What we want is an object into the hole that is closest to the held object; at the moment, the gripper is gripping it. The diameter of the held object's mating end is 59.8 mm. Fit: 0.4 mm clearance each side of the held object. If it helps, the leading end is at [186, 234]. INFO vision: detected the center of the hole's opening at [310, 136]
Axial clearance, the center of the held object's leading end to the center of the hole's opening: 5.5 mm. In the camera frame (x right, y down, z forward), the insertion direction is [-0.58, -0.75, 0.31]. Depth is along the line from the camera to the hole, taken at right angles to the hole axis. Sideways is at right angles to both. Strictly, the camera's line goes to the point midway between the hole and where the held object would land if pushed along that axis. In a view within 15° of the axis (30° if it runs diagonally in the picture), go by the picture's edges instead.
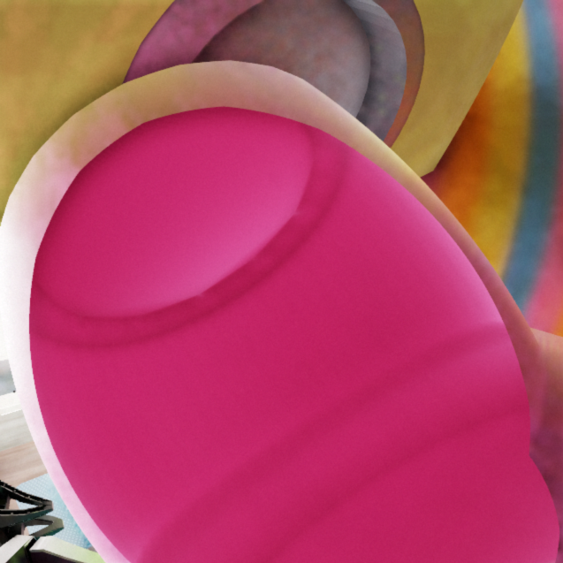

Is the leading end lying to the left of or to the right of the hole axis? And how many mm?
Left, 28.9 mm
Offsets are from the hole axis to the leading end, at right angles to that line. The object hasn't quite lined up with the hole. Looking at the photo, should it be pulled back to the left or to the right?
It should be pulled back to the right.
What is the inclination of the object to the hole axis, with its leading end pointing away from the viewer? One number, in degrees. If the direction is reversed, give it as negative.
-2
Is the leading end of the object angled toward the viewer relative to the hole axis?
Yes
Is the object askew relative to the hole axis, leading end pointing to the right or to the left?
Right
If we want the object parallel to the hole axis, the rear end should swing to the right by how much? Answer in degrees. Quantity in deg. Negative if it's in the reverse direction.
3
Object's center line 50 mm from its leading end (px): [360, 498]
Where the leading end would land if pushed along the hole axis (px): [174, 214]
